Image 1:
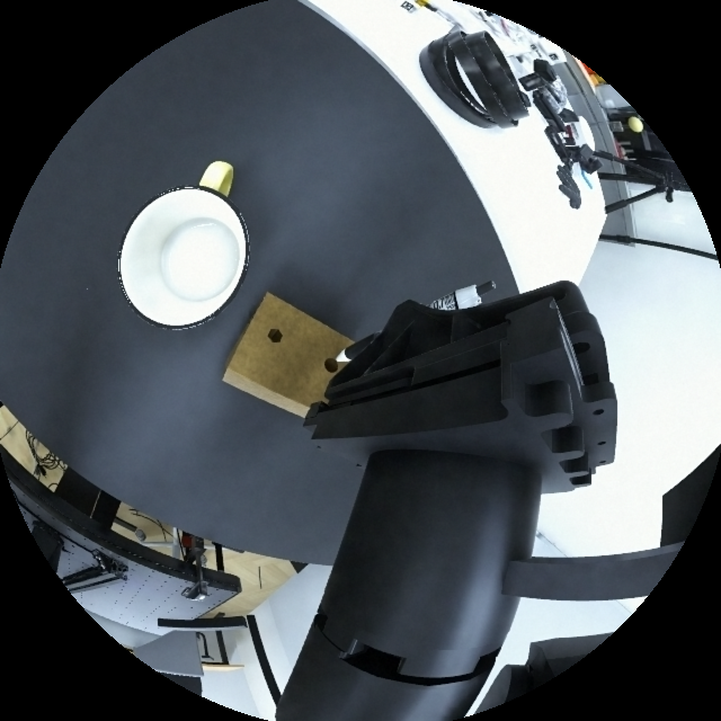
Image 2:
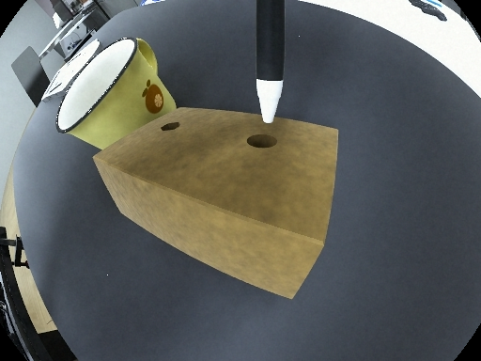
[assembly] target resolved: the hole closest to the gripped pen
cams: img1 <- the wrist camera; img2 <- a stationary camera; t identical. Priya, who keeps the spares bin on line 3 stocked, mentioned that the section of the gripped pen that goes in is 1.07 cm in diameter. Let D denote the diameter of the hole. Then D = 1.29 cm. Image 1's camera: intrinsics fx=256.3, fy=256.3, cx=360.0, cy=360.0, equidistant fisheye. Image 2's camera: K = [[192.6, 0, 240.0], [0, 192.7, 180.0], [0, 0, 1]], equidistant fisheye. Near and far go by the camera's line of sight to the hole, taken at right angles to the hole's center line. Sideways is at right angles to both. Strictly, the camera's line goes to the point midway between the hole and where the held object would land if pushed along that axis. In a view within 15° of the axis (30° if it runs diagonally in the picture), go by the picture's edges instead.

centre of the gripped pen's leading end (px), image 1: [338, 359]
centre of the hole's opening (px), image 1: [331, 365]
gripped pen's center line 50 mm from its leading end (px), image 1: [375, 340]
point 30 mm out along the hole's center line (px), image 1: [350, 355]
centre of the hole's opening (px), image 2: [262, 140]
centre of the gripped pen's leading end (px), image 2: [268, 121]
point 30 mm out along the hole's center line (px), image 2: [262, 68]
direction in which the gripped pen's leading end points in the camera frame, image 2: [0.02, 0.78, 0.63]
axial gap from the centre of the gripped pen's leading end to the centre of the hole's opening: 7.4 mm
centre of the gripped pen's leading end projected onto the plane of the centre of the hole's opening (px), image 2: [267, 137]
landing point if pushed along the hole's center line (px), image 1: [333, 361]

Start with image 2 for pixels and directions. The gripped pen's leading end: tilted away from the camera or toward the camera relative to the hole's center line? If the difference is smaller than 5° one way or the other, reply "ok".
ok

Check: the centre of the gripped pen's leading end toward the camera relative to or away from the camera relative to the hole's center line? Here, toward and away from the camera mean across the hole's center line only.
away

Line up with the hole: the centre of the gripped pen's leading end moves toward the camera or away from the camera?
toward

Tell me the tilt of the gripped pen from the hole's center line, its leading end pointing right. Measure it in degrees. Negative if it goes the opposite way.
-1.1

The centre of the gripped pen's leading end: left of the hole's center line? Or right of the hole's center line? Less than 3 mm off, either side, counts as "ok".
ok

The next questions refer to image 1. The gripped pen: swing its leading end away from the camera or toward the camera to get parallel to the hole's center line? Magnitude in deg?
away, 0.5°
